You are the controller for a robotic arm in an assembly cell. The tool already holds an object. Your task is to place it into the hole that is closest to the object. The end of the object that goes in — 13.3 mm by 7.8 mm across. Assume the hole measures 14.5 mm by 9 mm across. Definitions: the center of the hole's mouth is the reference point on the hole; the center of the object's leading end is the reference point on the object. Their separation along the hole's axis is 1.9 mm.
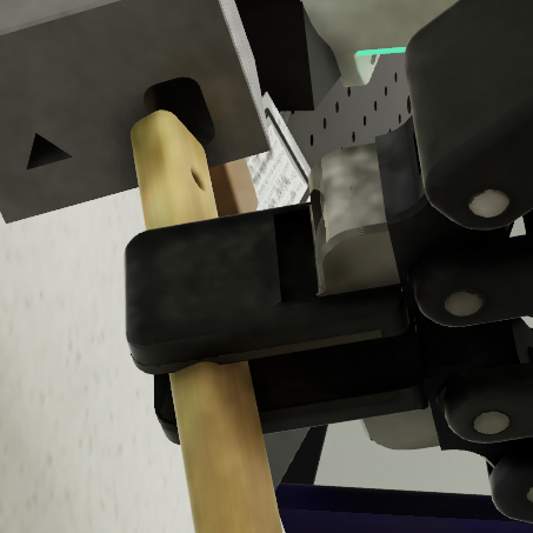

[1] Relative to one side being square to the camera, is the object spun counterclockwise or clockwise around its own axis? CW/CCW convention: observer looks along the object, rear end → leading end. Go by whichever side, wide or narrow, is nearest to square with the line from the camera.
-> counterclockwise
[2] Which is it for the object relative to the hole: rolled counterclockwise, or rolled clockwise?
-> counterclockwise
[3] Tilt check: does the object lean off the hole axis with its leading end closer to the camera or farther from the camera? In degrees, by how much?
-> closer, 3°
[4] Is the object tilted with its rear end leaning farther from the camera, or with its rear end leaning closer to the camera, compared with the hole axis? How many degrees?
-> farther, 3°
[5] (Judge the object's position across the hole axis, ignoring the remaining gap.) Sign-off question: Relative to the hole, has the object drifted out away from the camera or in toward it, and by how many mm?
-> Out away from the camera, 1.7 mm
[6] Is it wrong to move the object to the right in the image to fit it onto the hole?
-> No
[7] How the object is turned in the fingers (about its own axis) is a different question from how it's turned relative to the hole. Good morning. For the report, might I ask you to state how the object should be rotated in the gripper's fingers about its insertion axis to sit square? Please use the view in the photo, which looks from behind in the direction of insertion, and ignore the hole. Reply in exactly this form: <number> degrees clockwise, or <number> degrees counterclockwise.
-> 19 degrees clockwise
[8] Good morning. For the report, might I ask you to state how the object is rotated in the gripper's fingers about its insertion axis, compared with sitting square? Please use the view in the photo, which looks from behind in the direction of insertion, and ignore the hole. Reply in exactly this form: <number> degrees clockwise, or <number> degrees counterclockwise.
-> 19 degrees counterclockwise
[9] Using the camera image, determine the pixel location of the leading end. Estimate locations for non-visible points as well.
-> (165, 133)
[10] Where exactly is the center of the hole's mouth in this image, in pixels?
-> (179, 115)
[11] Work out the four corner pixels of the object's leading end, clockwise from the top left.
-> (125, 121), (165, 99), (206, 145), (166, 166)
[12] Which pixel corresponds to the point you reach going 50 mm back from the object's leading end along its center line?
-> (210, 376)
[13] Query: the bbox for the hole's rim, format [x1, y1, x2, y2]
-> [144, 77, 215, 152]
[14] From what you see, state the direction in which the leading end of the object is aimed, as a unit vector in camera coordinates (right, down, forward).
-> [-0.10, -0.67, 0.74]
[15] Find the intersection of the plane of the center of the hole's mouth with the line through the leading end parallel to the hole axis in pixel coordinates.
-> (164, 125)
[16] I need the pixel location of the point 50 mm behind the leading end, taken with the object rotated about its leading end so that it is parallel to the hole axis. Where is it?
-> (196, 365)
